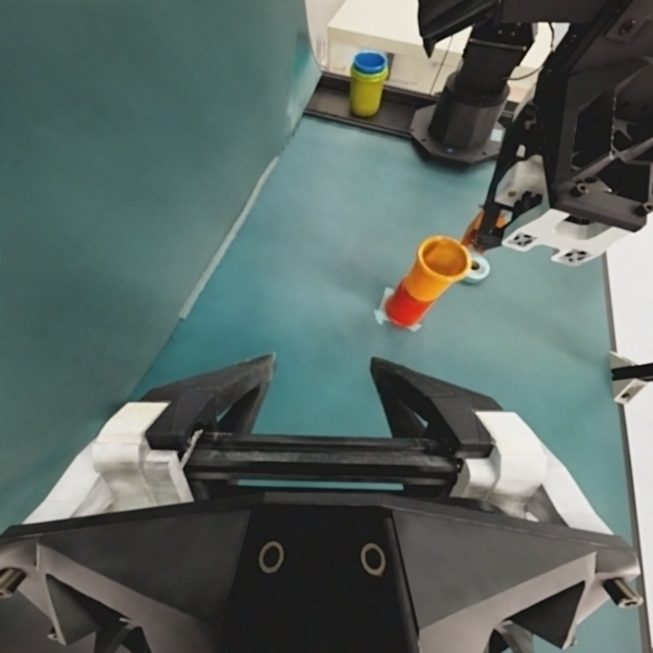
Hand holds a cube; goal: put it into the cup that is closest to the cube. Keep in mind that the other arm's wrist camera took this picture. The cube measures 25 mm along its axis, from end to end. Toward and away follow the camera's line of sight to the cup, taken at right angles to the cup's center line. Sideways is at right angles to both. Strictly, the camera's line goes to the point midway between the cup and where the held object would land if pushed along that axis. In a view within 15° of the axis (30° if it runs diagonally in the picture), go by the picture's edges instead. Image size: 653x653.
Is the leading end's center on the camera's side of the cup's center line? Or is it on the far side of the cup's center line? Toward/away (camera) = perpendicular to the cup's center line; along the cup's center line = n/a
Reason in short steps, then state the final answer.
Leading end at (474, 240), cup at (444, 256)
Gap along the axis ≈ 21.4 mm
Pushed straight in, it lands at (463, 254)
Its miss has a component of 12.1 px away from the camera
Scale that way ≈ 0.71 px/mm
Offset = 12.1 / 0.71 = 17.0 mm
Final answer: far side

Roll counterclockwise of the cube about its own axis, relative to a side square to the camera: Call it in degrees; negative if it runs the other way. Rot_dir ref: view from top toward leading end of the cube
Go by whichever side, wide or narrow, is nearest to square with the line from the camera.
+15

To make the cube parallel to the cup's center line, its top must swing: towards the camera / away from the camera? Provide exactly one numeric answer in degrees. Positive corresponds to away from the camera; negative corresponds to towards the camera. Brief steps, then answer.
If it were straight, the cube would be seen about 50° from end-on
It's seen about 46° from end-on
Its top leans 50 - 46 = 4° towards the camera, so its leading end points away from the camera
Final answer: +4

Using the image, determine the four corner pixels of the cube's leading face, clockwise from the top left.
(467, 227), (490, 236), (482, 254), (459, 244)

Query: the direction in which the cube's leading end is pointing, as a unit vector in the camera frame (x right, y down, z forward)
[0.01, 0.29, 0.96]
